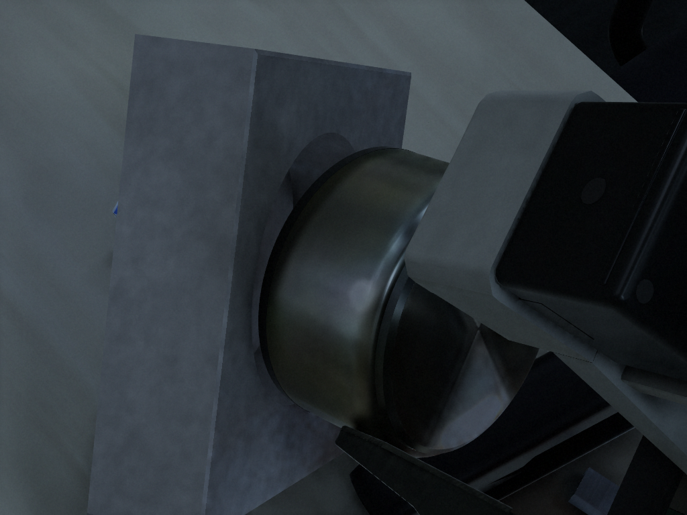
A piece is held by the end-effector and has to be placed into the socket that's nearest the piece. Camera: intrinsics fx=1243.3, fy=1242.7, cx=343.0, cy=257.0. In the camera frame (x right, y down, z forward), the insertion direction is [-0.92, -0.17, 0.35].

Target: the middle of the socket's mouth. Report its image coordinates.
(314, 269)
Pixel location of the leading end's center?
(360, 281)
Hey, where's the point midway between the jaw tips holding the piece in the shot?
(416, 300)
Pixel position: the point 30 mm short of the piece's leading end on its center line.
(451, 317)
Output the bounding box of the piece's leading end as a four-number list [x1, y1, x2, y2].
[258, 146, 449, 411]
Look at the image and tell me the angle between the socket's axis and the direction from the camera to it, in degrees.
68°
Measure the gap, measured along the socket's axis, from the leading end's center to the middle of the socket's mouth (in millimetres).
13.5 mm
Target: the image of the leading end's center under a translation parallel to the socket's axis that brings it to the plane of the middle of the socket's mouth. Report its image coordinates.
(312, 272)
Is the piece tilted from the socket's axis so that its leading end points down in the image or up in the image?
up
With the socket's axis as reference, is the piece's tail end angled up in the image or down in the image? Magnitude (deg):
down, 9°
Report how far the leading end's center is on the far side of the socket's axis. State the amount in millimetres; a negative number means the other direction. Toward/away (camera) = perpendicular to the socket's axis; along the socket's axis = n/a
-0.9
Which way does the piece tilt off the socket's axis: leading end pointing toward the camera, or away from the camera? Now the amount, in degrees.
away, 19°
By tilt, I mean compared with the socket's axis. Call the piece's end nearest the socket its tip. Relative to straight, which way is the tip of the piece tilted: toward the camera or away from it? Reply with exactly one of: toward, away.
away
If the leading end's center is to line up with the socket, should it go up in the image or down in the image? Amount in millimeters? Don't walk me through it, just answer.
up, 0.7 mm
